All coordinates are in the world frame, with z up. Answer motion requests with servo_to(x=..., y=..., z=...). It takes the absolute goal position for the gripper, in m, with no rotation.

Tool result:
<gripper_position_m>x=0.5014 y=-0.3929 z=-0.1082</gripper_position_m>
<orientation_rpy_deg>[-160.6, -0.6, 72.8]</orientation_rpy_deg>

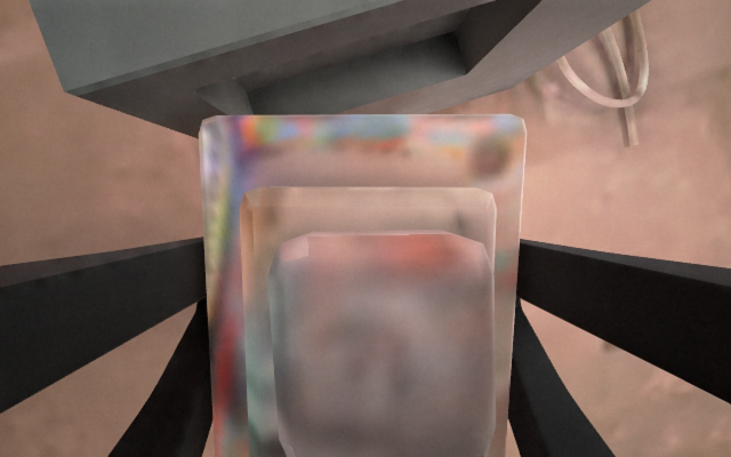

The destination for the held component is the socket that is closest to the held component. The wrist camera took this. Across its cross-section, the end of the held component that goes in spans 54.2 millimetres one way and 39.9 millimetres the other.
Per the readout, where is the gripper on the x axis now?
0.5014 m
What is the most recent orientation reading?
[-160.6, -0.6, 72.8]
